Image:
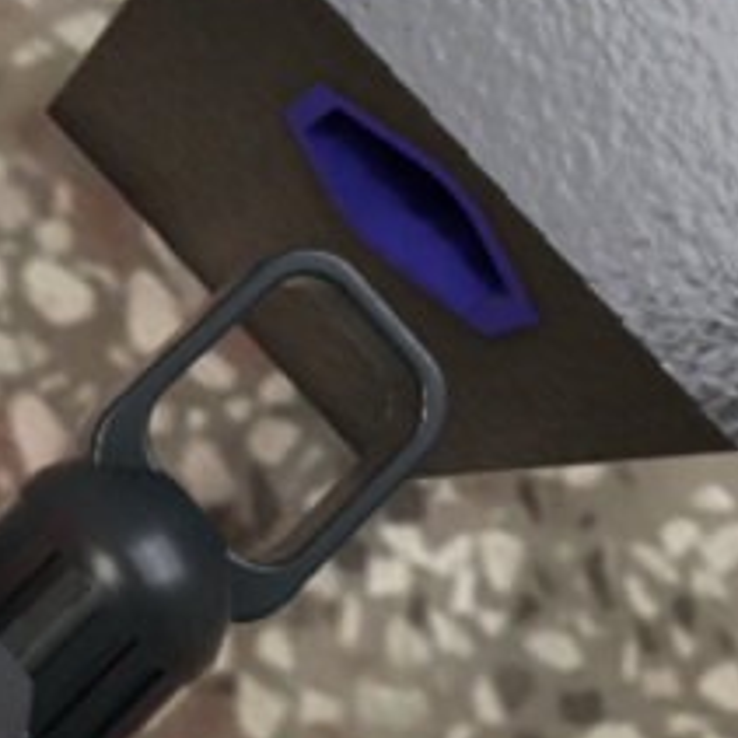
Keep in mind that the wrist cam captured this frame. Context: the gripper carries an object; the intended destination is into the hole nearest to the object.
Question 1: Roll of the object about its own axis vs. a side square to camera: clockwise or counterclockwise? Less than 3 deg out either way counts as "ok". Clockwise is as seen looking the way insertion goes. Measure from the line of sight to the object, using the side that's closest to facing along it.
Clockwise
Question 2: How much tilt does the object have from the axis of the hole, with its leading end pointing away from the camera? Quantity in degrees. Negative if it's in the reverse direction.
-3.9
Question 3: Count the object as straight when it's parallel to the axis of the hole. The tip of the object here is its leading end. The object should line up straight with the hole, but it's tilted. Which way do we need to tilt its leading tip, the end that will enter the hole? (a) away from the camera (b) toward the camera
a
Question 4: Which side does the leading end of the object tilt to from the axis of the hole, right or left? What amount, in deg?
1.7 deg right
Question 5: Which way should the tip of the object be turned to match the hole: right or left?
Left
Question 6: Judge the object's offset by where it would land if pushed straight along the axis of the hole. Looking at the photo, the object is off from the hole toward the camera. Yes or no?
Yes
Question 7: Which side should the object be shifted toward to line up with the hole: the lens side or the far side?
the far side
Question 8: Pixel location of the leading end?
[378, 314]
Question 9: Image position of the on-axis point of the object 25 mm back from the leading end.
[224, 467]
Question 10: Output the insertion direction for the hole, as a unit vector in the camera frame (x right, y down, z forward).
[0.69, -0.62, 0.37]
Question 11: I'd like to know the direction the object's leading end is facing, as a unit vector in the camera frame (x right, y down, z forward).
[0.72, -0.62, 0.30]
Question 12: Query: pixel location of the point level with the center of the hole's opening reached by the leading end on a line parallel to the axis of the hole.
[470, 218]
